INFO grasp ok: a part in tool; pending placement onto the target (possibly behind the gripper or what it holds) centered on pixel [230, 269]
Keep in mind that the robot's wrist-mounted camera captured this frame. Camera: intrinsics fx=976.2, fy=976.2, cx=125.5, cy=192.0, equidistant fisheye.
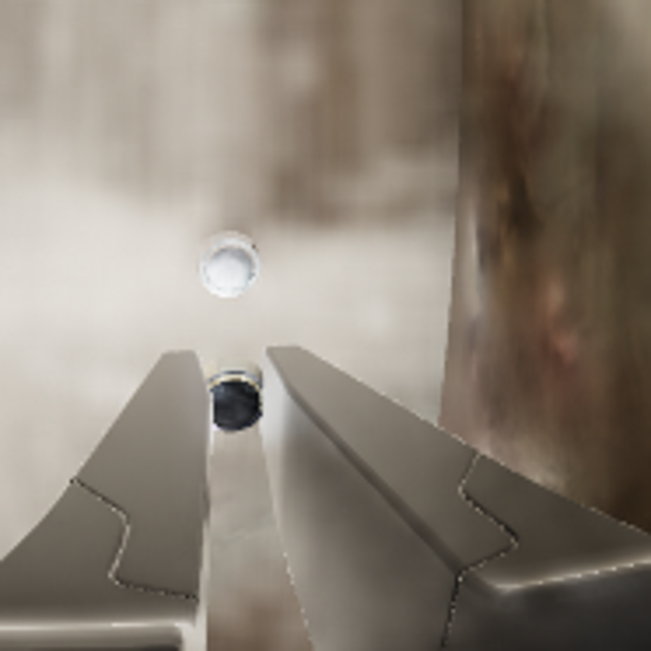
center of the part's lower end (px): (228,388)
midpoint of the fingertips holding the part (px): (219,391)
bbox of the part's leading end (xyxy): [190, 354, 266, 420]
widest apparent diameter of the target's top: 63 px
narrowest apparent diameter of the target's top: 59 px
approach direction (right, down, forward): [-0.01, -0.26, 0.97]
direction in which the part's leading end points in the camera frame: [-0.03, -0.33, 0.94]
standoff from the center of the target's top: 24.6 mm
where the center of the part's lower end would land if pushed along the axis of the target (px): (209,308)
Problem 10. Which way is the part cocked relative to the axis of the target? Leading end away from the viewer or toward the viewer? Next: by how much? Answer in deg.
Unclear from this view: probably between 9.0° toward and 23.0° away. I'd look again from closer, or from another side.
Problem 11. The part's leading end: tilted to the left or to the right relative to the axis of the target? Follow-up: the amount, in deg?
Can't tell exactly from this view: probably between 13.0° left and 17.0° right. A closer look or another angle would help.
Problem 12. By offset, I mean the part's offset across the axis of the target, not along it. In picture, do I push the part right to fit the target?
Yes
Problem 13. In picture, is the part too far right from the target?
No
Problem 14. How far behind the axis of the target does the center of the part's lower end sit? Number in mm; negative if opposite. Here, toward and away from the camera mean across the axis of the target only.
4.7
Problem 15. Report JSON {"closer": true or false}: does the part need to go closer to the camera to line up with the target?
{"closer": true}
